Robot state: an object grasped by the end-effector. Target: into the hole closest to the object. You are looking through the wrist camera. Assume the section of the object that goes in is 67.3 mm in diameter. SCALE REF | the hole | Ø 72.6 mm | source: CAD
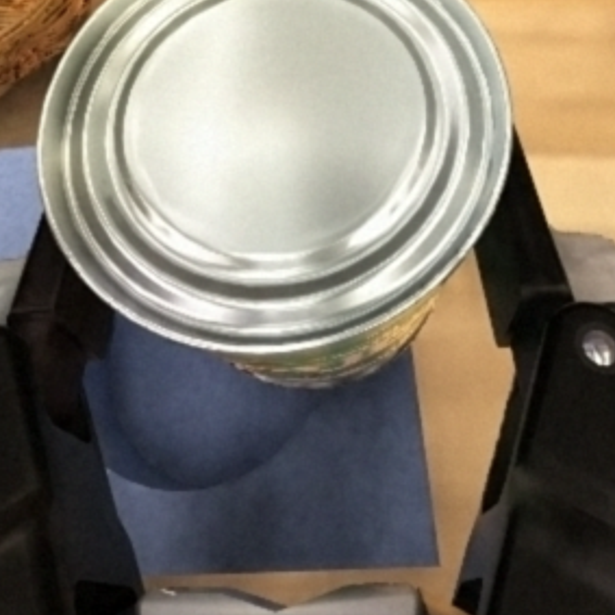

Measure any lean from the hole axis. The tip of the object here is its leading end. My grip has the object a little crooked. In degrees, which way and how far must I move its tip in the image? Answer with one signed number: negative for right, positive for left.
-2.3°
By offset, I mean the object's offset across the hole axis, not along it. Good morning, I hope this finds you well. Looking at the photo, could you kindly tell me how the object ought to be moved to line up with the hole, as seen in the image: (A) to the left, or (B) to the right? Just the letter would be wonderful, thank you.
A
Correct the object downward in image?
Yes
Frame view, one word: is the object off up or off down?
up
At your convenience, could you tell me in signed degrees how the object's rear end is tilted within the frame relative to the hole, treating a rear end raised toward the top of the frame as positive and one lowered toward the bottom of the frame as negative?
-3.5°
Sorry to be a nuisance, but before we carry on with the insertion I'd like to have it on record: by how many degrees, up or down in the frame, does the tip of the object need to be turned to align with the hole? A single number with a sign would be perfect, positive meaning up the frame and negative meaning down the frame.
-3.5°
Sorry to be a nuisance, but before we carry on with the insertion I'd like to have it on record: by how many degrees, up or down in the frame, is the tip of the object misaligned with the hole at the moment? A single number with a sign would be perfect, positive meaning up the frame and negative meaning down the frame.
+3.5°
